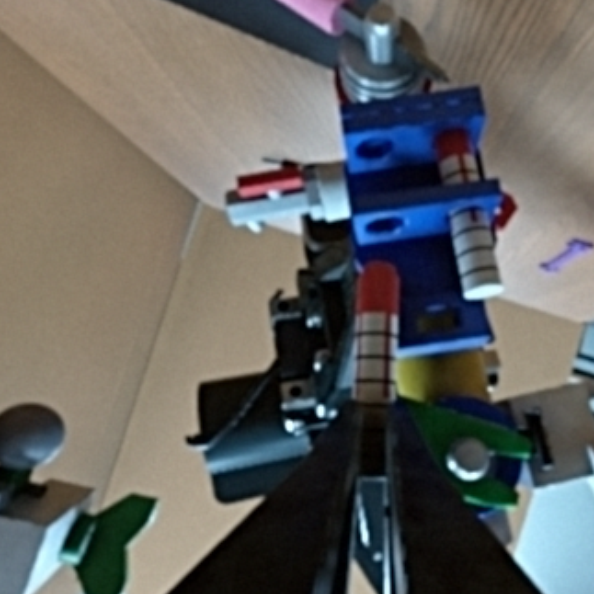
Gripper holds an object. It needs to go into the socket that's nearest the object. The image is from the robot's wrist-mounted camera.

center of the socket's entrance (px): [385, 226]
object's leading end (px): [378, 266]
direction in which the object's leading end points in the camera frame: [0.03, -0.98, 0.21]
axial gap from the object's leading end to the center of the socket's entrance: 12.1 mm
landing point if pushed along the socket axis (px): [371, 217]
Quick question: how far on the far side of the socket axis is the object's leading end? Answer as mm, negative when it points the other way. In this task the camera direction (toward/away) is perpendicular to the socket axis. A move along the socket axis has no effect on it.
-6.3
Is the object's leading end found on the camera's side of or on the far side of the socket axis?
camera's side
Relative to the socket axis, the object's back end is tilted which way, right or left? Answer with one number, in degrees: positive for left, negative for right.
10.3
